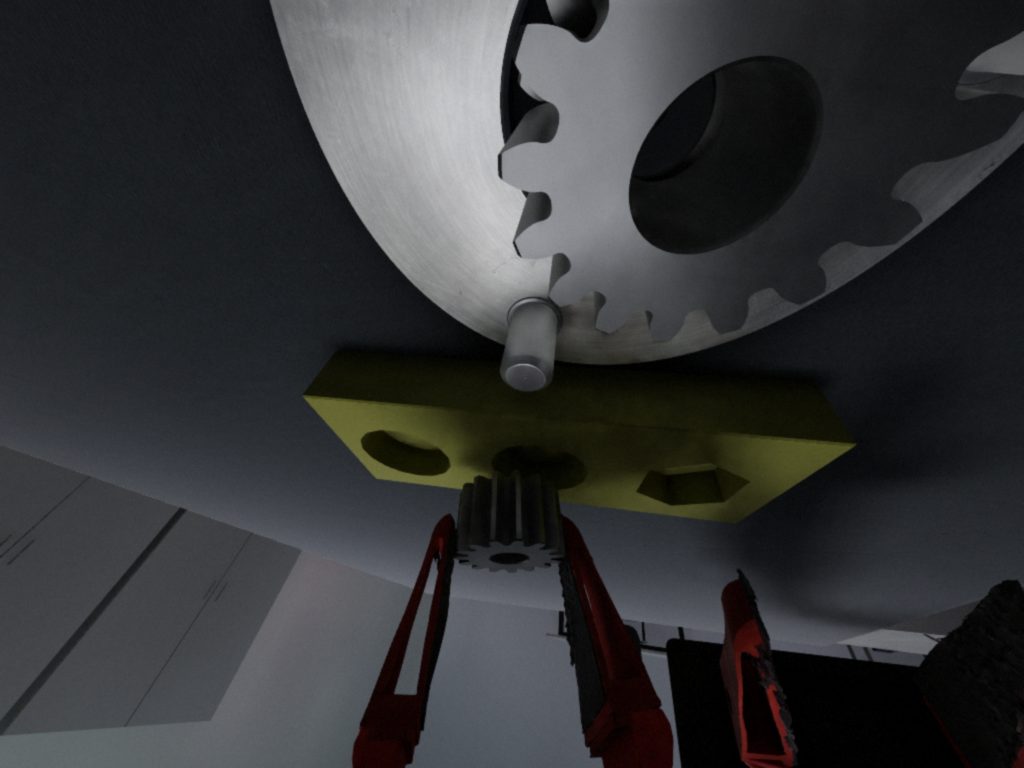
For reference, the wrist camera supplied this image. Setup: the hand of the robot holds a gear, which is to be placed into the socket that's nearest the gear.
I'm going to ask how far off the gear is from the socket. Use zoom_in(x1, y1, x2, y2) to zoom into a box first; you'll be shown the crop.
zoom_in(390, 400, 630, 640)
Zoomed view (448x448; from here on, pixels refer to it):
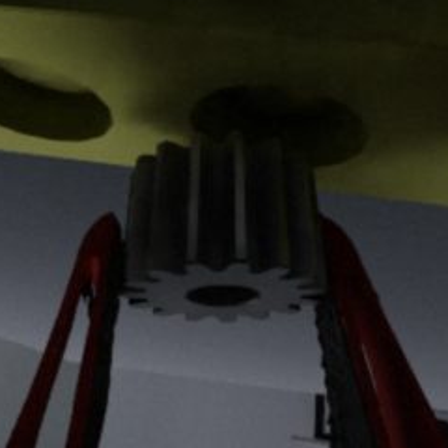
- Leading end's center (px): [222, 174]
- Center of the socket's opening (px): [277, 131]
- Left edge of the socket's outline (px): [189, 118]
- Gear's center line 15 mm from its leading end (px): [222, 241]
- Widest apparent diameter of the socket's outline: 180 px
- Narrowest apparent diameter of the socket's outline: 81 px
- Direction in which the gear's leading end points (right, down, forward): [-0.01, -0.72, 0.70]
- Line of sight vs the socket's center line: 64°
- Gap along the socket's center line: 11.0 mm
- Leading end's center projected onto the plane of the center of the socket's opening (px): [229, 131]
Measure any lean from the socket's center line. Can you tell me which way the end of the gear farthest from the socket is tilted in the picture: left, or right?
Right
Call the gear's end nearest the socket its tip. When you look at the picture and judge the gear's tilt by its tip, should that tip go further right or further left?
The tip should go further right.
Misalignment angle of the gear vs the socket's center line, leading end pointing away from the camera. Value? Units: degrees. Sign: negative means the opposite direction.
3
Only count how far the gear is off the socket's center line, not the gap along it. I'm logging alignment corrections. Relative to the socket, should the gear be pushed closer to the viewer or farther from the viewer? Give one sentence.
It should be pushed closer to the viewer.
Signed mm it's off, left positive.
11.5 mm
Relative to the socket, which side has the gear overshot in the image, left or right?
Left
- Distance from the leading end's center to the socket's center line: 12.2 mm
